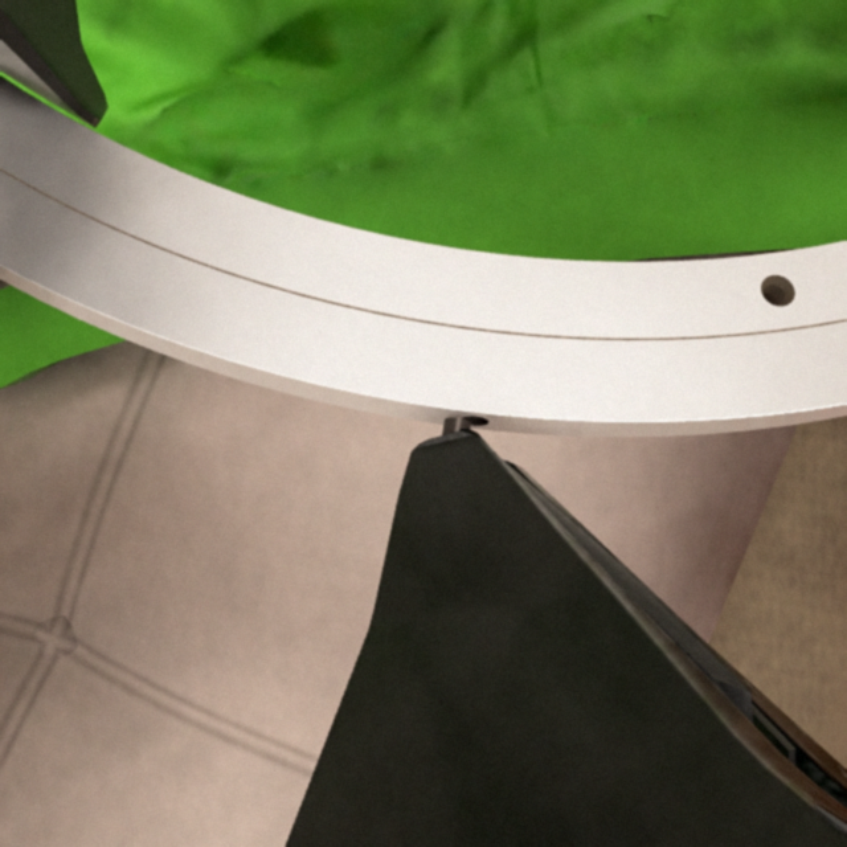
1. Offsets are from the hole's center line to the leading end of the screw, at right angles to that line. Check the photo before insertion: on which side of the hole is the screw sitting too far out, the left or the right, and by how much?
The left, 2.7 mm

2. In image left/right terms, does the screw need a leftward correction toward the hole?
No

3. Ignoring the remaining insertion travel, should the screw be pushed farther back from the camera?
Yes.

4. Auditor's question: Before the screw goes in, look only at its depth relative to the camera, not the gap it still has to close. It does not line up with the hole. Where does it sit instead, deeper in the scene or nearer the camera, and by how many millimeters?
Nearer the camera, 2.2 mm
